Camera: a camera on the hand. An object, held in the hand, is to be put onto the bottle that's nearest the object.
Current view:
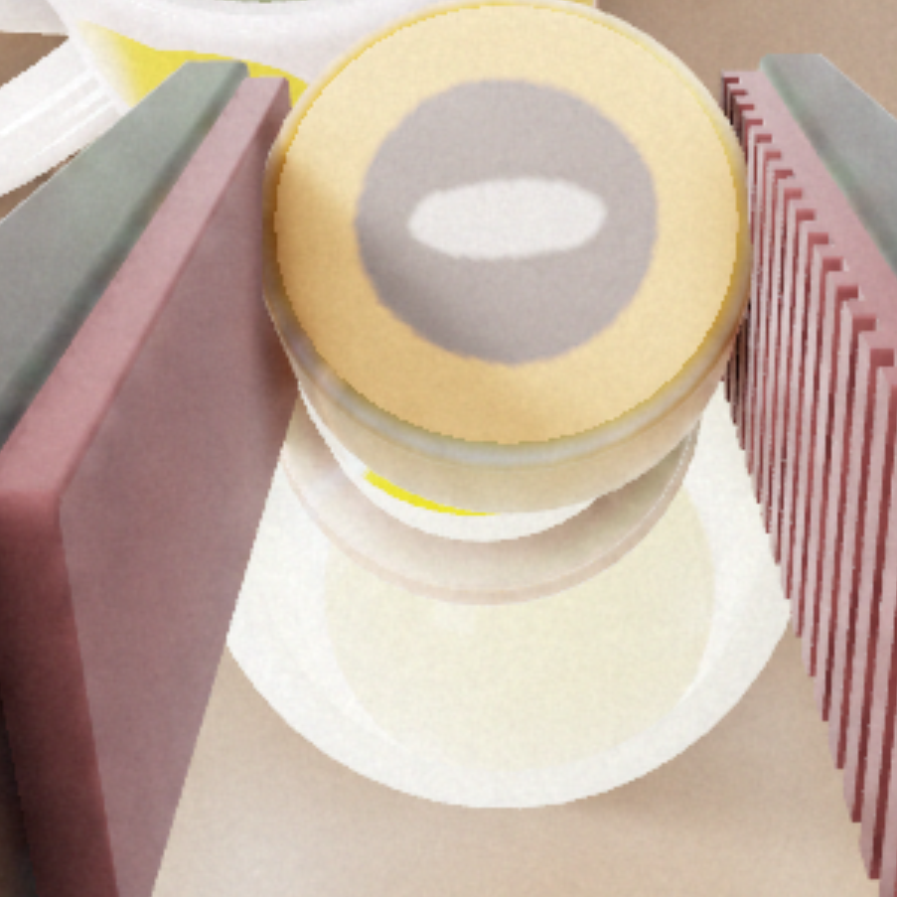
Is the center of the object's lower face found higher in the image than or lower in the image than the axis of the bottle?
Higher
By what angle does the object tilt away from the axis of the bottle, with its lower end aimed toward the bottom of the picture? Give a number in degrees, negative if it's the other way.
2
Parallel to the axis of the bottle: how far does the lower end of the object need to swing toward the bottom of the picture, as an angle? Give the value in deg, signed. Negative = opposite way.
-2
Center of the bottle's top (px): [483, 373]
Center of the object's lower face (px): [510, 290]
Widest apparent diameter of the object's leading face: 458 px
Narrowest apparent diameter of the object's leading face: 434 px
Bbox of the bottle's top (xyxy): [269, 168, 698, 587]
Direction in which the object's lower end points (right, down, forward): [-0.03, 0.20, 0.98]
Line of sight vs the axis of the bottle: 14 degrees
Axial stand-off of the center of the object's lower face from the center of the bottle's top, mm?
Unclear when looking along the axis: probably 1 to 15 mm. A look from the side would settle it.
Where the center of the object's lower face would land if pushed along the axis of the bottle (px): [513, 332]
